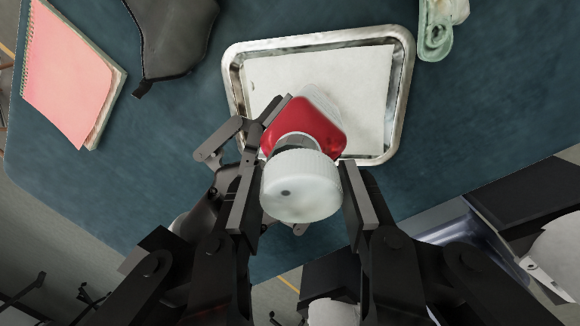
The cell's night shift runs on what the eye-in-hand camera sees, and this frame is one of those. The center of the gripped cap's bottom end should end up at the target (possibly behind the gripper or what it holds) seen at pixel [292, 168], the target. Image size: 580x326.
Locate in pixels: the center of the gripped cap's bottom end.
(299, 176)
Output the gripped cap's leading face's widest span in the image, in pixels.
76
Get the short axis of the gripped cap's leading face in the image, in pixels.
50
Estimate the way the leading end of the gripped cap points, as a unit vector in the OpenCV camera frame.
[0.00, -0.70, 0.72]
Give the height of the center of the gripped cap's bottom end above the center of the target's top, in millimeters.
13.8
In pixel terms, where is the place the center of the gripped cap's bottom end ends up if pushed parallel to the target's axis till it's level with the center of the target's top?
(302, 164)
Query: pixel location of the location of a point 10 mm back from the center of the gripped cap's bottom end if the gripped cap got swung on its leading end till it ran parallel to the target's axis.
(297, 186)
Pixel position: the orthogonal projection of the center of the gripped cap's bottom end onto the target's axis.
(288, 180)
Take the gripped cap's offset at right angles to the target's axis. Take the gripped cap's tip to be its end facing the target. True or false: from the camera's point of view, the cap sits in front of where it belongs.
True
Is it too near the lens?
Yes
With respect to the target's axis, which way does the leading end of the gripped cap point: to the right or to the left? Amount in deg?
13 degrees left
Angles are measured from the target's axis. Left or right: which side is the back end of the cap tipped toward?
Right
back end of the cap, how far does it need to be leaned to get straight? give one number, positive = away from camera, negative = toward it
-15°
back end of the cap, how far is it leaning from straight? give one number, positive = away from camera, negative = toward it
+15°
